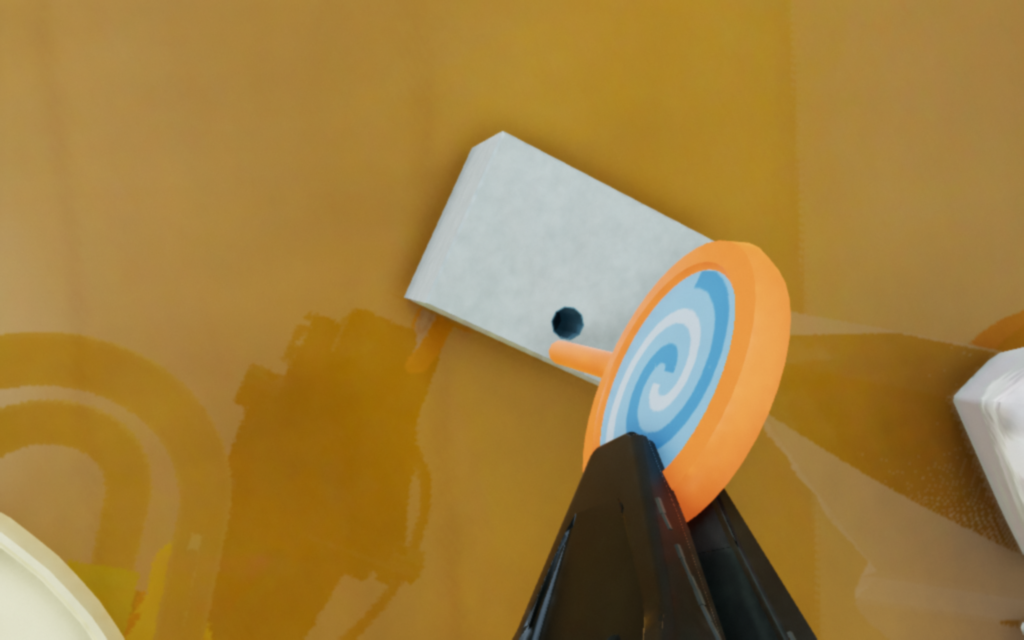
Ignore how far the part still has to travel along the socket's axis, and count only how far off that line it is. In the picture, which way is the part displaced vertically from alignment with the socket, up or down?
Down
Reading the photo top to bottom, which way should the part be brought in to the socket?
Toward the top
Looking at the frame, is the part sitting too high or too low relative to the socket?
Too low
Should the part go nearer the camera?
No
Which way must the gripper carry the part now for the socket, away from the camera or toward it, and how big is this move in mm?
Away from the camera, 3.7 mm.
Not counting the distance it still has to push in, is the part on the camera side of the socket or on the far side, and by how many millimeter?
On the camera side, 3.7 mm.
